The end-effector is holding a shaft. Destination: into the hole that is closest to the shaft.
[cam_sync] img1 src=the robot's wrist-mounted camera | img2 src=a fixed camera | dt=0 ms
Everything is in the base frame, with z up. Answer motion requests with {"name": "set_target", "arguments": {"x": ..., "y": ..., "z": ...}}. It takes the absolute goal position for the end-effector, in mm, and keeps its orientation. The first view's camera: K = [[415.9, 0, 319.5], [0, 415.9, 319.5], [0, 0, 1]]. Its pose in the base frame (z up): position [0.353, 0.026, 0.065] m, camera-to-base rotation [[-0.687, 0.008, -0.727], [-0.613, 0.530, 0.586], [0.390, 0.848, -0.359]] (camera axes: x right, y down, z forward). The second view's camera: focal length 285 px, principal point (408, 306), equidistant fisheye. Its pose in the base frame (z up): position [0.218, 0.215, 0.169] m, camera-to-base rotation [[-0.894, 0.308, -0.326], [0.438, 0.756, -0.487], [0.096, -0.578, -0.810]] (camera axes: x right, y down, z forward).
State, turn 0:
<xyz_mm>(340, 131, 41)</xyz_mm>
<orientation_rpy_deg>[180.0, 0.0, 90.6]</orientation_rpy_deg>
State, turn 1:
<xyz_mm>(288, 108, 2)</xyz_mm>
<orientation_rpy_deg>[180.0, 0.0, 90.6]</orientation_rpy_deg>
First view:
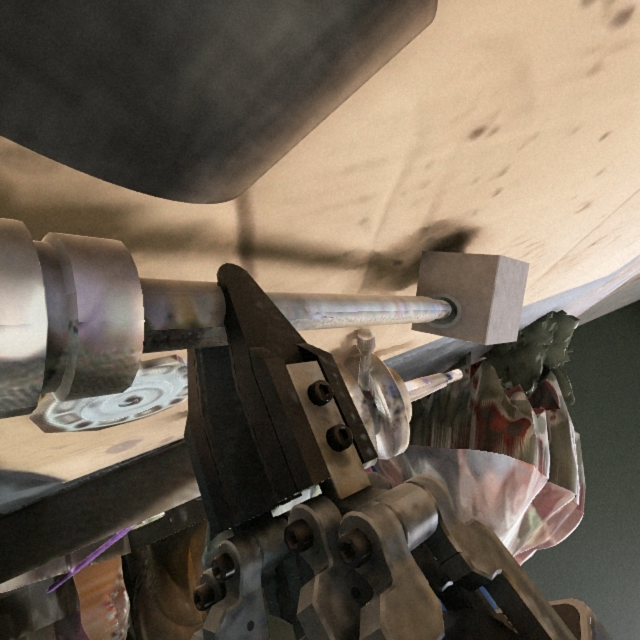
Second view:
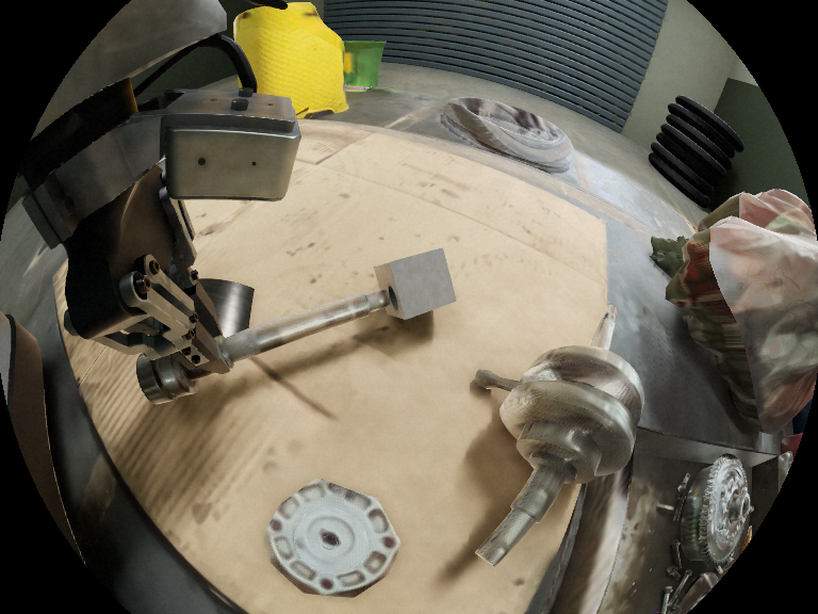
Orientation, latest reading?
[180.0, 0.0, 90.6]

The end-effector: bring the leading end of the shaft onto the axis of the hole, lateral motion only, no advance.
{"name": "set_target", "arguments": {"x": 288, "y": 110, "z": 2}}
